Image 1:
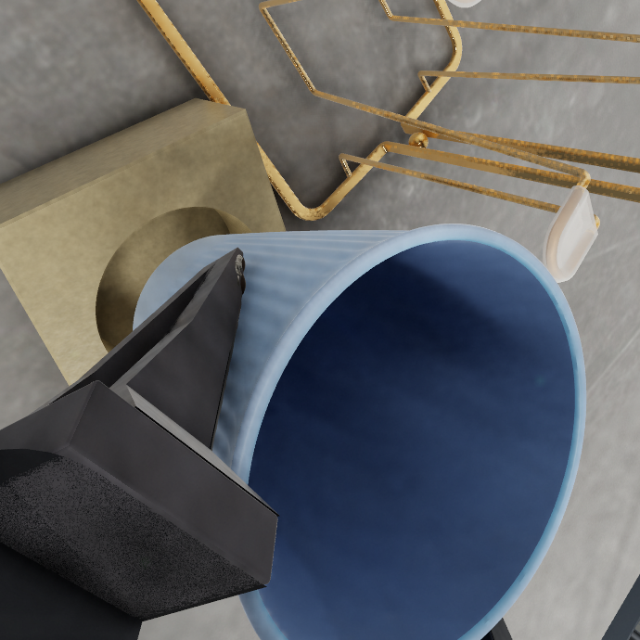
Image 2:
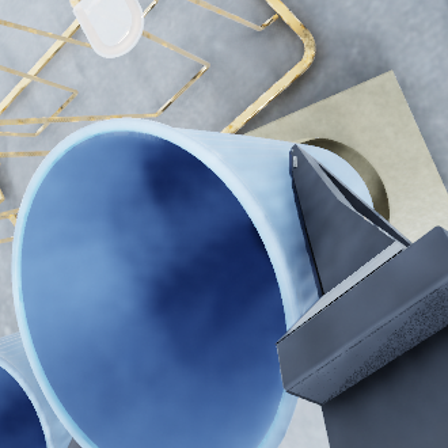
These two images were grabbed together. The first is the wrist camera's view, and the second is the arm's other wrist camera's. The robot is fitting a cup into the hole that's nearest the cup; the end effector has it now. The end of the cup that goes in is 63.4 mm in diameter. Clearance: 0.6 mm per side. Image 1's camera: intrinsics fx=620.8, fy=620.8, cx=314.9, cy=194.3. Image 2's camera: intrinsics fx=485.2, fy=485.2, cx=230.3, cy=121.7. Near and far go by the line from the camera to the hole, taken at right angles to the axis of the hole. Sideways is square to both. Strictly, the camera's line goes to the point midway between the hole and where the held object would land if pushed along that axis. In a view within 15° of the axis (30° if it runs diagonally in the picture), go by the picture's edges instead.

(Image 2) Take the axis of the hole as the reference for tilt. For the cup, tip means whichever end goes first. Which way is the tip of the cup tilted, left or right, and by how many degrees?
Right, 9 degrees
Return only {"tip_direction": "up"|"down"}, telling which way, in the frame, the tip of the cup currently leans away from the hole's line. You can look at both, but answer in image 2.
{"tip_direction": "up"}
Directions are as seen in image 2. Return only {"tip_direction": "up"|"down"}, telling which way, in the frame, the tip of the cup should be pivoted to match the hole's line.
{"tip_direction": "down"}
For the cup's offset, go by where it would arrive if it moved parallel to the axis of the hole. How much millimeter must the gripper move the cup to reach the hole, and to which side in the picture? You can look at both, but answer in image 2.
1.0 mm to the left
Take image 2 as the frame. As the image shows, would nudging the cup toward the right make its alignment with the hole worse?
Yes
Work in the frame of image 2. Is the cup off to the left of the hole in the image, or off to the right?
It's off to the right.
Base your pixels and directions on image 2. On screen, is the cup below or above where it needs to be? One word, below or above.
above
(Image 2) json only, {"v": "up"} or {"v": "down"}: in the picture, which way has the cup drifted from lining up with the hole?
{"v": "up"}
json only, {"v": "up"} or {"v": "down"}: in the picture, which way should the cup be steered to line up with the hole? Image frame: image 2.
{"v": "down"}
